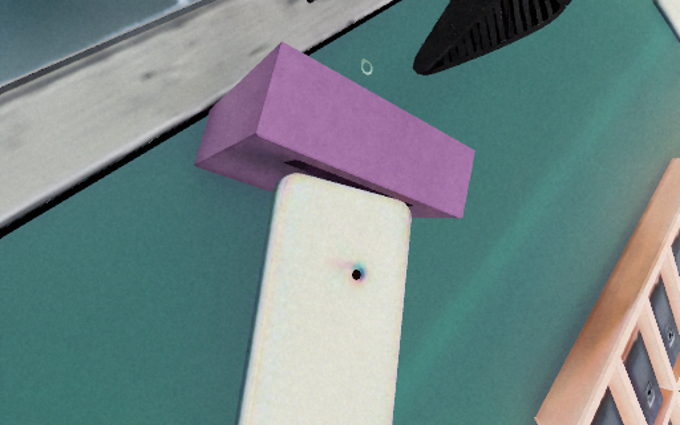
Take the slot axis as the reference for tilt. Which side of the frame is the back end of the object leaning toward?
Right
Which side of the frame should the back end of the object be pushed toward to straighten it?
Left
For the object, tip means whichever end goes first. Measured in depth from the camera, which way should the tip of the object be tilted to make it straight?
Toward the camera
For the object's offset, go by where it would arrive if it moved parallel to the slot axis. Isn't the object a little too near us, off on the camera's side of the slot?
Yes
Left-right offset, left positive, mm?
1.1 mm
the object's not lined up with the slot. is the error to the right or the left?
to the left
